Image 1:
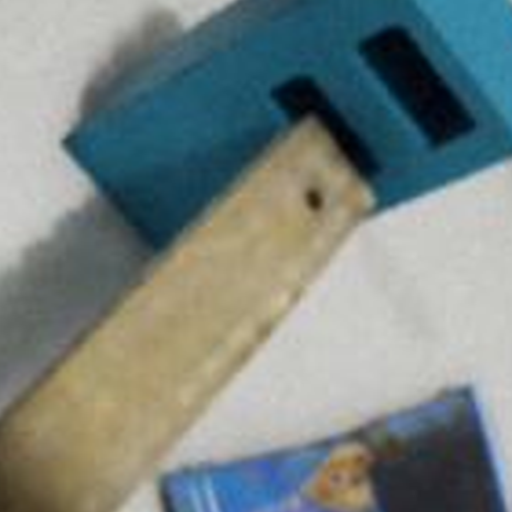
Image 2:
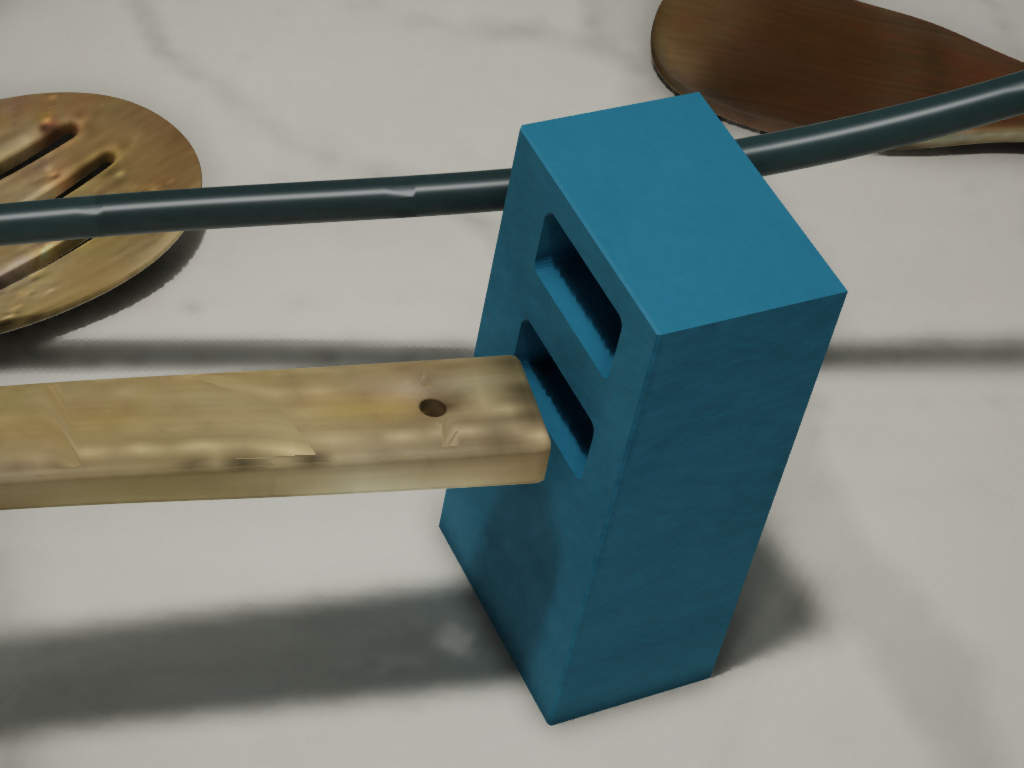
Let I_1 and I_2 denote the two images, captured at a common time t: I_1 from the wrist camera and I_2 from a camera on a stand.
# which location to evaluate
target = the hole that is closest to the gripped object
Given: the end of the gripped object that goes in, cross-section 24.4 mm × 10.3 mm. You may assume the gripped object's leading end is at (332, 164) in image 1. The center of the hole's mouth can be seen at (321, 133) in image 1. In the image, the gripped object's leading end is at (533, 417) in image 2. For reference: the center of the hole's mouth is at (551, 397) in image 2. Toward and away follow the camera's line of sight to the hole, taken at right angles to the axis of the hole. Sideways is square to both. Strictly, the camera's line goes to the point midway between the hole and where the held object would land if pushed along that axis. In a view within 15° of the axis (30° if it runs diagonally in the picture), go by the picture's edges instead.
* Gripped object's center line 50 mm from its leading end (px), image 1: (217, 285)
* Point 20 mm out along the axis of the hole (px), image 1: (290, 189)
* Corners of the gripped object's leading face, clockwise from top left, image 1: (284, 129), (314, 109), (380, 199), (349, 216)
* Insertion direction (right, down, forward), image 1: [0.36, -0.52, 0.78]
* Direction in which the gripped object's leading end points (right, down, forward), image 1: [0.46, -0.36, 0.81]
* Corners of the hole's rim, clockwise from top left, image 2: (523, 312), (595, 427), (580, 484), (510, 369)
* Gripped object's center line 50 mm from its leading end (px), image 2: (249, 439)
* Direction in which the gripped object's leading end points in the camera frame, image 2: [0.96, -0.07, 0.29]
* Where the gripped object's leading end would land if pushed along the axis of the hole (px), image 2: (565, 409)
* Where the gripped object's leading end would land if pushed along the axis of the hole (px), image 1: (341, 147)
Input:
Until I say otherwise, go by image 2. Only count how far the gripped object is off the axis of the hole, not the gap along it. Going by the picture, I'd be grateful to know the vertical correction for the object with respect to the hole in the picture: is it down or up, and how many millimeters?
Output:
Up, 2.6 mm
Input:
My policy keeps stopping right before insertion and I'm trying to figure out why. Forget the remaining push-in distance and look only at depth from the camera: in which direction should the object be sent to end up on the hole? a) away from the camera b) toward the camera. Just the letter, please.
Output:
a
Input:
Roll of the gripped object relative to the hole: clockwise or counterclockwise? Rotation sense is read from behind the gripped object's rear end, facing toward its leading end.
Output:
Counterclockwise
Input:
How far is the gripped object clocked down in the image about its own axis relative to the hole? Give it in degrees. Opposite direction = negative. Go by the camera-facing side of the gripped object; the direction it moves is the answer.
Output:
-5
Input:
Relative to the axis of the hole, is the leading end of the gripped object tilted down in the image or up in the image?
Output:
Down
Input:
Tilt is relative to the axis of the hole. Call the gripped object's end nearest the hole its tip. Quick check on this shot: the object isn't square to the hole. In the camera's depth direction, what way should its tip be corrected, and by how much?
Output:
Away from the camera, 6°
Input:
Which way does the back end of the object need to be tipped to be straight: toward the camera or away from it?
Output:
The back end needs to be tipped toward the camera.
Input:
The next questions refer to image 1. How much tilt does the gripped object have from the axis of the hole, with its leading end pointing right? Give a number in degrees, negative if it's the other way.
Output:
9
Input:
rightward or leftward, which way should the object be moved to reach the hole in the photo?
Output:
leftward
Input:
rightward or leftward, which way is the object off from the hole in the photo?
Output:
rightward
